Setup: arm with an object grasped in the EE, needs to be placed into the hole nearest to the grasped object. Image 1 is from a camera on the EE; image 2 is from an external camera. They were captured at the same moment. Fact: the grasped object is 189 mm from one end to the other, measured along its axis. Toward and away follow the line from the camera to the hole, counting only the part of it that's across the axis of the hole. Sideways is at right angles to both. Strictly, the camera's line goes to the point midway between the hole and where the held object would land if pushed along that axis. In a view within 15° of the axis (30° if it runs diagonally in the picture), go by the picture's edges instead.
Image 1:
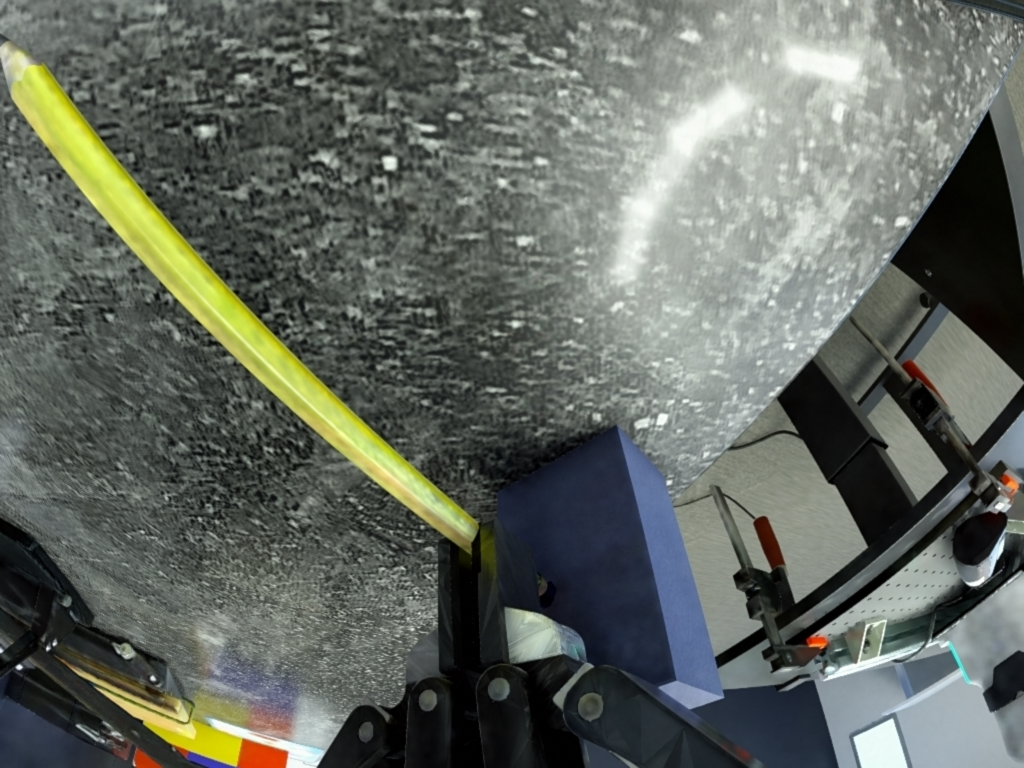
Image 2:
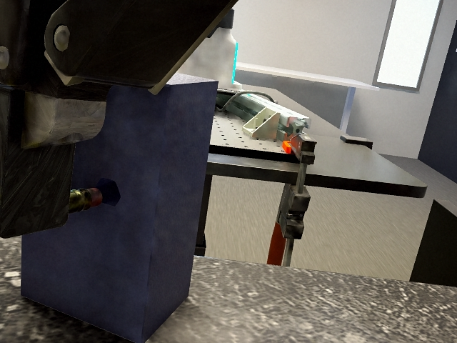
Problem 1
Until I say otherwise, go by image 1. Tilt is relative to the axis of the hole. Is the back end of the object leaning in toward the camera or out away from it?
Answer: toward
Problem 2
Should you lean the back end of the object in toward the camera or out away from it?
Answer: away
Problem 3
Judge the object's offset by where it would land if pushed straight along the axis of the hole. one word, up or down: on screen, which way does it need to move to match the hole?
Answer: down
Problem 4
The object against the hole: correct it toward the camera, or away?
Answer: away
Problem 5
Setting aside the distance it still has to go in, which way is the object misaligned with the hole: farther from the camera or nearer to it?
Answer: Nearer
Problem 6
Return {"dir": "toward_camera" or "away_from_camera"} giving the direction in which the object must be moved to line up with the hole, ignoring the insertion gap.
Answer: {"dir": "away_from_camera"}
